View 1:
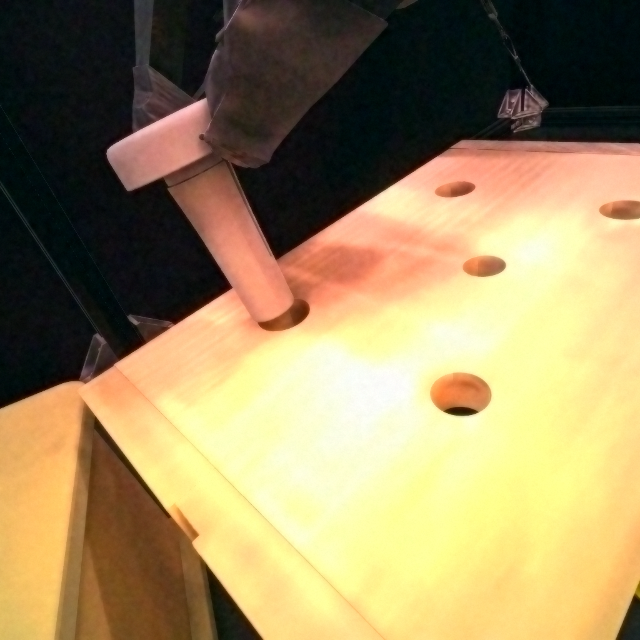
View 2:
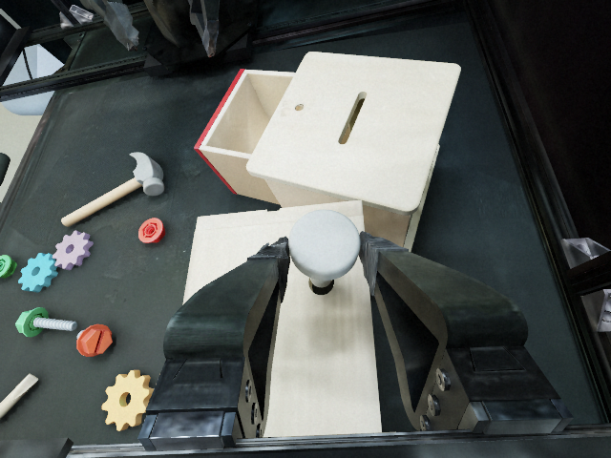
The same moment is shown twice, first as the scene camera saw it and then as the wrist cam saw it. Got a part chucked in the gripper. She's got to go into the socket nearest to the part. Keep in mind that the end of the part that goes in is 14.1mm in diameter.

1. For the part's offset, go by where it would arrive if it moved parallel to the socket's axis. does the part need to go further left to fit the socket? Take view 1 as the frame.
no
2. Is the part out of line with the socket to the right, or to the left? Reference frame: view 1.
left
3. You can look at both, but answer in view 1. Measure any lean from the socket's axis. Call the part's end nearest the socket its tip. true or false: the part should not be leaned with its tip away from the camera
false
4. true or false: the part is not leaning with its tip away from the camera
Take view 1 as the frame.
true
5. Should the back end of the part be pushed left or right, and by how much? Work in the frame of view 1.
Right, 9°
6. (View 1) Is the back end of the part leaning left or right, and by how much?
Left, 9°
